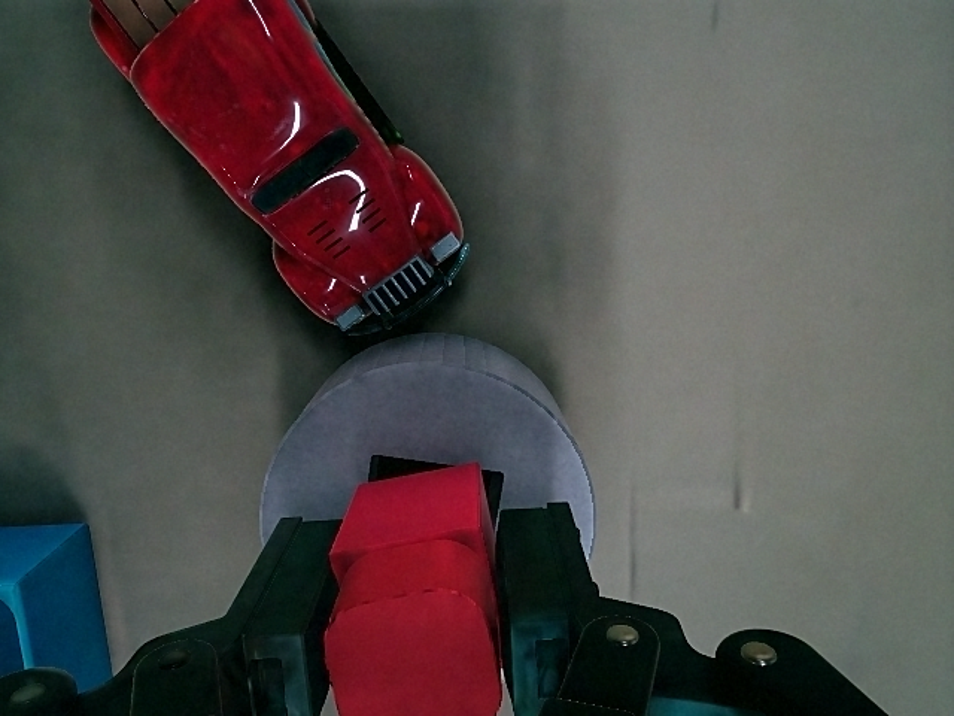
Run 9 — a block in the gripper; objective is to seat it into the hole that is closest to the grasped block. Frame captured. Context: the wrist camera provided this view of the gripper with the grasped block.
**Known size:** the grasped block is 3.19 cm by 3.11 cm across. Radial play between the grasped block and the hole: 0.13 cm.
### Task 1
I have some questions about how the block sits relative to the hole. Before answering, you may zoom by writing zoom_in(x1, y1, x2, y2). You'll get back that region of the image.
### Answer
zoom_in(270, 386, 600, 716)
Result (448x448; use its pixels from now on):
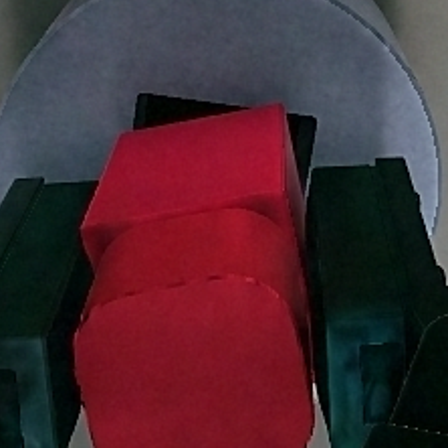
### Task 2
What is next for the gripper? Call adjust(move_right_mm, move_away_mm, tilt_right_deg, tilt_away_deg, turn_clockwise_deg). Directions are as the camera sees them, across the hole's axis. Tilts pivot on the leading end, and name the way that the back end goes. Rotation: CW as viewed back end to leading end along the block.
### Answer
adjust(-0.6, -0.2, 1, 1, 20)
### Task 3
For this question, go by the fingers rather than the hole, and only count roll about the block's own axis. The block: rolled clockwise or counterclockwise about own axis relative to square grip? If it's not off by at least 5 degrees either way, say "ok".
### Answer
Counterclockwise
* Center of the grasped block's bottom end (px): (217, 197)
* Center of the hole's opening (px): (215, 191)
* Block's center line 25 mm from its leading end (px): (209, 262)
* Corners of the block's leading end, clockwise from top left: (117, 133), (283, 101), (315, 260), (154, 290)
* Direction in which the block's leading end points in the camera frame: [-0.01, -0.18, 0.98]
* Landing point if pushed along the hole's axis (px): (218, 192)
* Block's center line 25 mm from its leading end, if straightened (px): (211, 265)
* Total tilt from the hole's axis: 2 degrees
